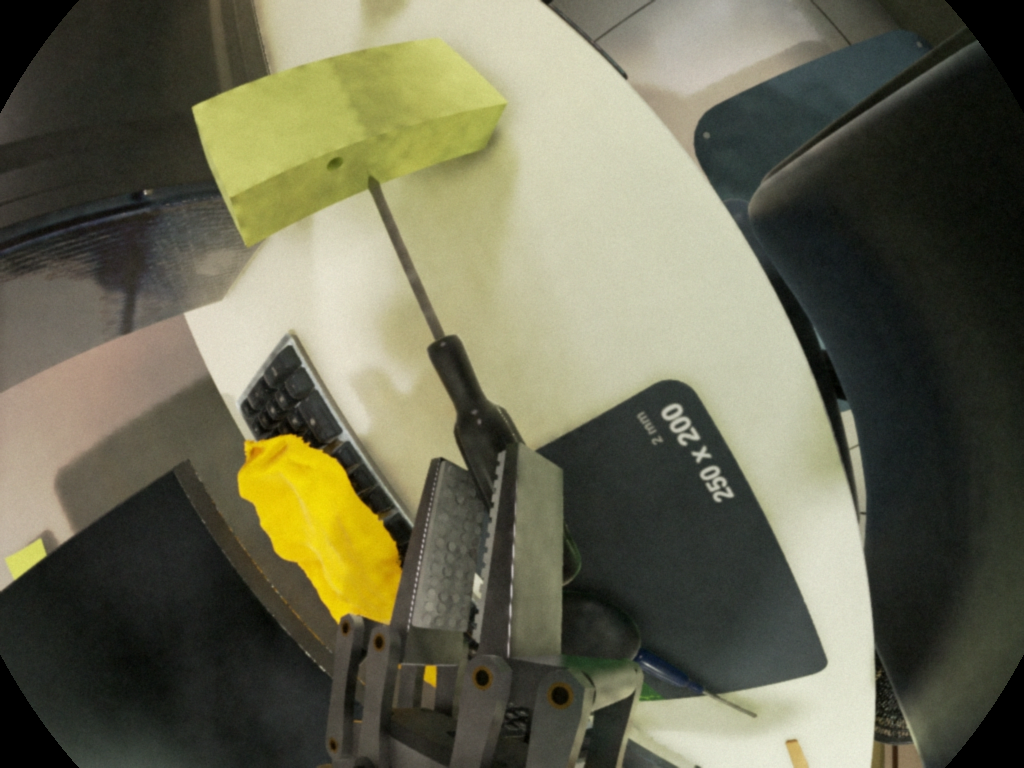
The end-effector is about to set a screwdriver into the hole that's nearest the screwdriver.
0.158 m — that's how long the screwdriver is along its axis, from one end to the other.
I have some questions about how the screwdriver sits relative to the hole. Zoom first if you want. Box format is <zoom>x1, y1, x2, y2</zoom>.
<zoom>280, 100, 410, 230</zoom>
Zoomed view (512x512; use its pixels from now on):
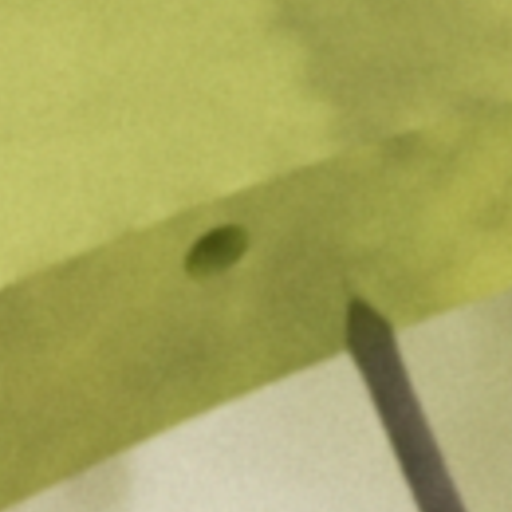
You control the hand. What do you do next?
Tilt the screwdriver's rear end 11 degrees to the right and 6 degrees toward the viewer, pivoting on its leading end. Move the screwdriver 7.3 mm to the left and 11.5 mm toward the viewer. Then push it straight in.
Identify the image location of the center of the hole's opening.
(217, 251)
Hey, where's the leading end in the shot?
(343, 274)
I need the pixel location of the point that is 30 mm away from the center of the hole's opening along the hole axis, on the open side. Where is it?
(397, 509)
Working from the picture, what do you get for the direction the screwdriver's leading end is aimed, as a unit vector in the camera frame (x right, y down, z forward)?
[-0.41, -0.90, -0.14]
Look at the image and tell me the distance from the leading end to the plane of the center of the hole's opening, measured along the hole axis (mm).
1.7
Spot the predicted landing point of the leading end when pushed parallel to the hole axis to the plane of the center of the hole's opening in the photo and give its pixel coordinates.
(334, 262)
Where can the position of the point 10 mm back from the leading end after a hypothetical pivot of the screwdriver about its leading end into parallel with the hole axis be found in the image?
(398, 350)
